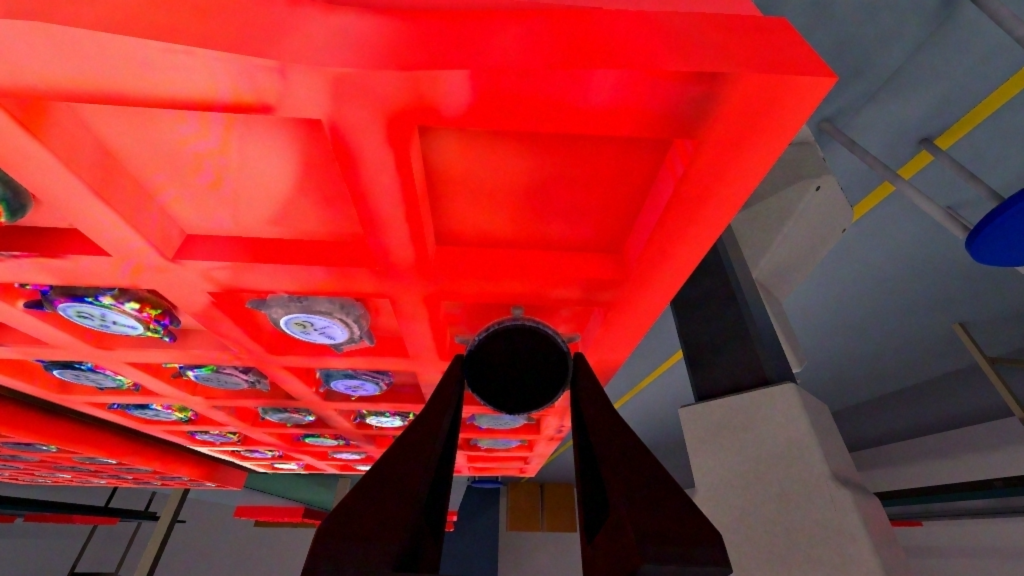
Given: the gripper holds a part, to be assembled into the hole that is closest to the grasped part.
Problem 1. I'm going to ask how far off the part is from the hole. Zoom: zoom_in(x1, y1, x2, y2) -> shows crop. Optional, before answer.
zoom_in(370, 170, 750, 550)
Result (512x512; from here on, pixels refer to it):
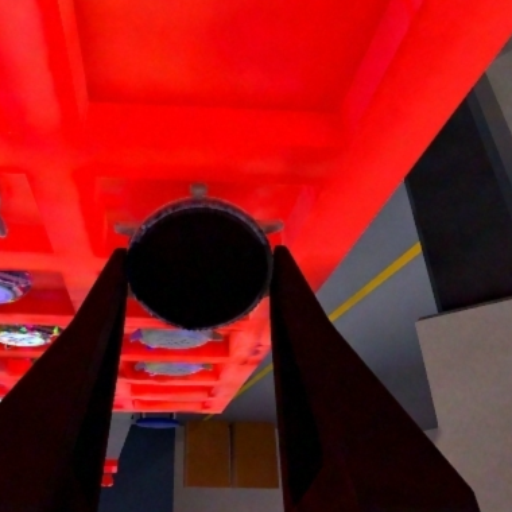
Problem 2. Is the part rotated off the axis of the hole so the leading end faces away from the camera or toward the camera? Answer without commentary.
away
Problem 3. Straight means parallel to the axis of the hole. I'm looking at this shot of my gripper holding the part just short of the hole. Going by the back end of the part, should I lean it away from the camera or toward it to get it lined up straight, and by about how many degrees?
Away from the camera, 39°
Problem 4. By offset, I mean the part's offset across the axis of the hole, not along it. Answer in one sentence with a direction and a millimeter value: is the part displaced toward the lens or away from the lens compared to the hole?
It is displaced 6.2 mm toward the lens.
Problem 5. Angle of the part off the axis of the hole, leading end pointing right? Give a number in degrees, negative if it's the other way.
-1
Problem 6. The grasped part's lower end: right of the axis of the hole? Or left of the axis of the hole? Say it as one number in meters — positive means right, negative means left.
-0.0004
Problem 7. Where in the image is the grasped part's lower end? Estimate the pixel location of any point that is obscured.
(199, 252)
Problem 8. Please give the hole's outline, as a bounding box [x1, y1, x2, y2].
[87, 175, 325, 260]
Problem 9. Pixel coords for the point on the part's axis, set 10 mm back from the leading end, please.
(199, 269)
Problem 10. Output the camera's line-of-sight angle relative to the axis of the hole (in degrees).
63°
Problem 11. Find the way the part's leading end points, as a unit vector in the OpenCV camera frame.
[-0.01, -0.30, 0.96]
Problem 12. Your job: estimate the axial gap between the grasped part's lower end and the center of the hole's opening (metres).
0.0130 m
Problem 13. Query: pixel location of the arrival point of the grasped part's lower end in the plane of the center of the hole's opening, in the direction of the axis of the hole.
(199, 215)
